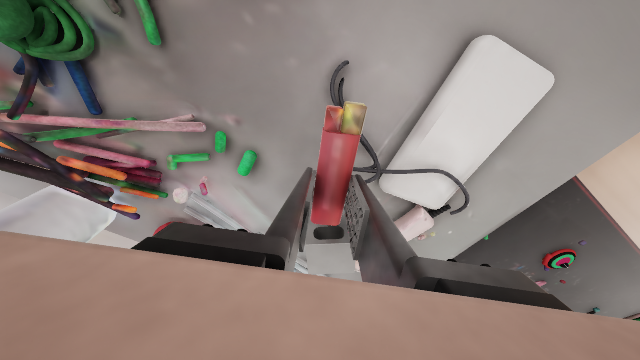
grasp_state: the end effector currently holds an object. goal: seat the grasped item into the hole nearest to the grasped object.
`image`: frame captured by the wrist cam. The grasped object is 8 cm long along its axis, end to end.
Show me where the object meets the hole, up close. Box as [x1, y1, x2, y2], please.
[250, 110, 400, 260]
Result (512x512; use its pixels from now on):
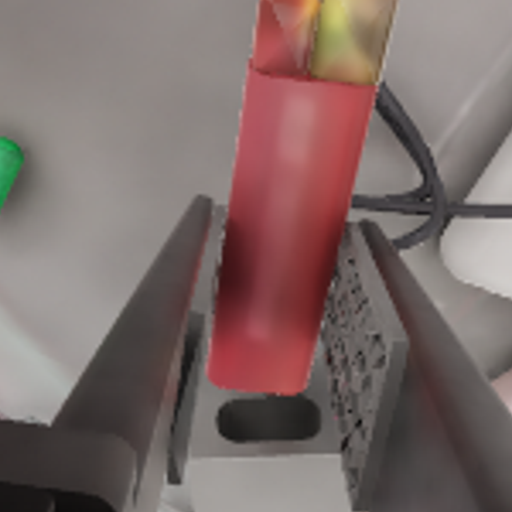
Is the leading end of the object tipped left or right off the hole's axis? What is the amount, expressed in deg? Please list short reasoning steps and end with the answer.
Leading end at [256, 377]
50 mm back along its center line: [297, 157]
If it were straight, that would be at [250, 155]
The difference has a component of 46.8 px right
At about 5.89 px/mm, that's 46.8 / 5.89 = 7.9 mm
Its back end leans asin(7.9 / 50) = 9° that way, so its leading end points left
Answer: left, 9°
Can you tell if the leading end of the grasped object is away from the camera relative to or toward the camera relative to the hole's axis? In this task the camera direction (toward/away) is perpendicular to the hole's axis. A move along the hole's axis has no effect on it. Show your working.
Leading end at [256, 377], hole at [269, 418]
Gap along the axis ≈ 16.8 mm
Pushed straight in, it lands at [258, 435]
Its miss has a component of 16.4 px toward the camera
Scale that way ≈ 3.36 px/mm
Offset = 16.4 / 3.36 = 4.9 mm
Answer: toward
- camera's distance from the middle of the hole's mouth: 16.4 cm
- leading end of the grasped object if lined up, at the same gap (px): [268, 361]
